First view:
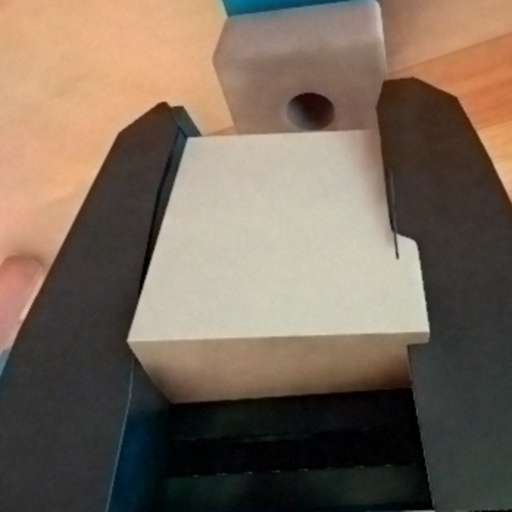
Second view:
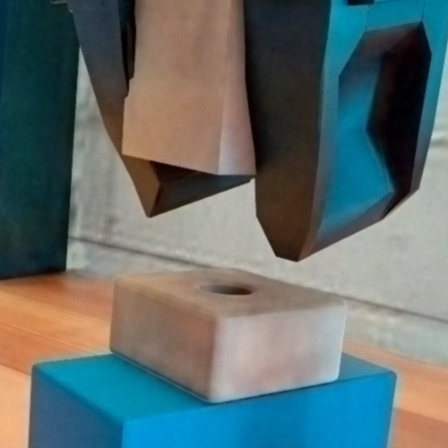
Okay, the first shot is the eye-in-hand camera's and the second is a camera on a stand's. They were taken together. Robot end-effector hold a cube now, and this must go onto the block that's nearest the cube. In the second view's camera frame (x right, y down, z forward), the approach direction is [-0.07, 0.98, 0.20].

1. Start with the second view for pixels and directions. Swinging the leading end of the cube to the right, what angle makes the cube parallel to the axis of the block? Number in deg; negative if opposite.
-1
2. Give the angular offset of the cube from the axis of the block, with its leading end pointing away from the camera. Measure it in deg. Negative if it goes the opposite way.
1
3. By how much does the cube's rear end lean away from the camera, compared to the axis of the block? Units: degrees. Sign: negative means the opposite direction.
-1
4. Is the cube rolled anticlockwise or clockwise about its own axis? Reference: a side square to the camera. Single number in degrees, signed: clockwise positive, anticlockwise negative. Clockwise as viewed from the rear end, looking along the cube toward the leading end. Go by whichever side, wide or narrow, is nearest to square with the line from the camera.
-36
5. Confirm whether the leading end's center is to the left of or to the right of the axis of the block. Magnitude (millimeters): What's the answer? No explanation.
0.1 mm left
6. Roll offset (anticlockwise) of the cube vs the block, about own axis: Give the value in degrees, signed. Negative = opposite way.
-6
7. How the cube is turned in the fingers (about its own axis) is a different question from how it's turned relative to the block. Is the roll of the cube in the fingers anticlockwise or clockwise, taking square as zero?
Clockwise
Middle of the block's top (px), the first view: x=309, y=112
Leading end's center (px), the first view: x=303, y=199
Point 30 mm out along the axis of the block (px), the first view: x=298, y=248
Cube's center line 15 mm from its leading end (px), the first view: x=298, y=288
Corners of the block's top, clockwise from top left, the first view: x=206, y=56, x=383, y=34, x=397, y=160, x=249, y=174
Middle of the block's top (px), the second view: x=228, y=287
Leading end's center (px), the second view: x=239, y=164
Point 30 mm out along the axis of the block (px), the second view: x=245, y=108
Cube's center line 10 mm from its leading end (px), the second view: x=244, y=102
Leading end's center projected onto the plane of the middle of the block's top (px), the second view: x=227, y=287
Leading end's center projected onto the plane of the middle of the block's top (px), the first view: x=309, y=113
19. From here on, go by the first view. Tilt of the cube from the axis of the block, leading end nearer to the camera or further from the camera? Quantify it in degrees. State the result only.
1 degree nearer
